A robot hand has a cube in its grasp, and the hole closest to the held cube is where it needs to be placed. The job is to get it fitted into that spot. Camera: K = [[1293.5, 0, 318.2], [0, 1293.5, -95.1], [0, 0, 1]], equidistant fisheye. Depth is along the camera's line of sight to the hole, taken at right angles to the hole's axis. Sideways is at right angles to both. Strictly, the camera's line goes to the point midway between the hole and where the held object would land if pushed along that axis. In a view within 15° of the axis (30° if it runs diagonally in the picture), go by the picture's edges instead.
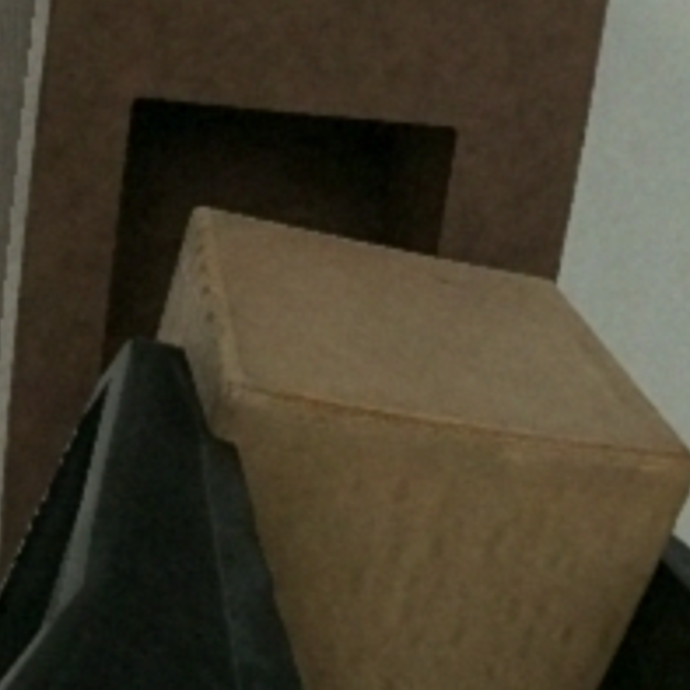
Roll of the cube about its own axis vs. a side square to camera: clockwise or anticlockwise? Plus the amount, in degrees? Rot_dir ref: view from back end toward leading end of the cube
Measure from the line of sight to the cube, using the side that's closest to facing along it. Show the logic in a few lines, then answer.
Across its leading end, its midline runs from (145, 371) to (497, 435)
Square to the camera, that would run from (149, 458) to (503, 349)
So it's rolled about 32° clockwise
Answer: Clockwise, 32°
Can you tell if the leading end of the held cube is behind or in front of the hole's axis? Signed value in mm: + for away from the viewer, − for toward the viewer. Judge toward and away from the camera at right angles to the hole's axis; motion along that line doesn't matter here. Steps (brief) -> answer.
Leading end at (327, 407), hole at (277, 270)
Gap along the axis ≈ 22.9 mm
Pushed straight in, it lands at (271, 304)
Its miss has a component of 27.3 px away from the viewer
Scale that way ≈ 9.3 px/mm
Offset = 27.3 / 9.3 = 2.9 mm
Answer: 2.9
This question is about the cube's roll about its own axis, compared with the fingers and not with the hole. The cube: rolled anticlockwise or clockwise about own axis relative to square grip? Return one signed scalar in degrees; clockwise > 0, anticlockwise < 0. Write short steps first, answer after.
Across its leading end, its midline runs from (145, 371) to (497, 435)
Square in the fingers, that would run from (153, 349) to (488, 454)
So it's rolled about 8° anticlockwise
Answer: -8
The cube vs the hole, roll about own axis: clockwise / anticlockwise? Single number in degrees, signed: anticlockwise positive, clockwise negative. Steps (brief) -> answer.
Across its leading end, its midline runs from (145, 371) to (497, 435)
Matched to the hole, that would run from (141, 391) to (503, 415)
So it's rolled about 7° clockwise
Answer: -7
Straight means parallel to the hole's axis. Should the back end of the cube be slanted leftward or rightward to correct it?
It should be slanted rightward.
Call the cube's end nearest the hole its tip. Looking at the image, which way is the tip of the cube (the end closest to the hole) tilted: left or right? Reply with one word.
right
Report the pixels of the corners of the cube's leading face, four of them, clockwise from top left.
(193, 201), (555, 278), (442, 574), (103, 520)
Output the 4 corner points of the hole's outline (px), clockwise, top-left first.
(132, 96), (458, 126), (406, 418), (96, 406)
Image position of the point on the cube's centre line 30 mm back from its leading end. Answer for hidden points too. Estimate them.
(402, 633)
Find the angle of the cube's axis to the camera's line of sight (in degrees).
30°
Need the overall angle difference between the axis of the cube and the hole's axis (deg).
6°
